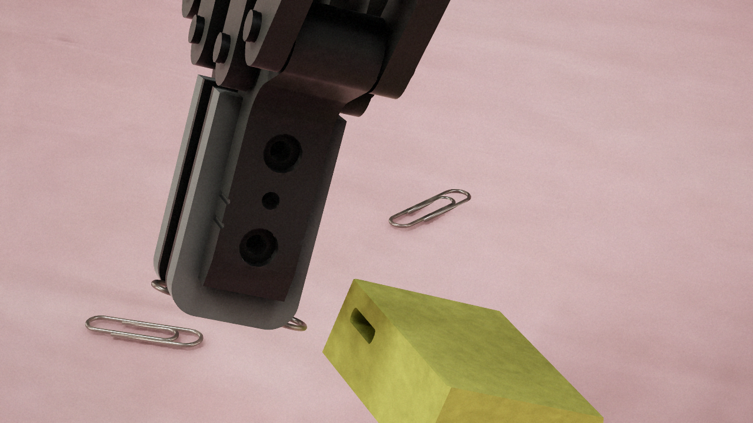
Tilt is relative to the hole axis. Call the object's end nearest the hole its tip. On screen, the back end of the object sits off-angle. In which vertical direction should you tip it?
Down
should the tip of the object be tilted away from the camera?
yes
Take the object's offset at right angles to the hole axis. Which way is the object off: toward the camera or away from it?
Away from the camera, 2.8 mm.
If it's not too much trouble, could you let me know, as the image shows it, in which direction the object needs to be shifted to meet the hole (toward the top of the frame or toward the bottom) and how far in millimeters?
Toward the top of the frame, 2.2 mm
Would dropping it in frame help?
No
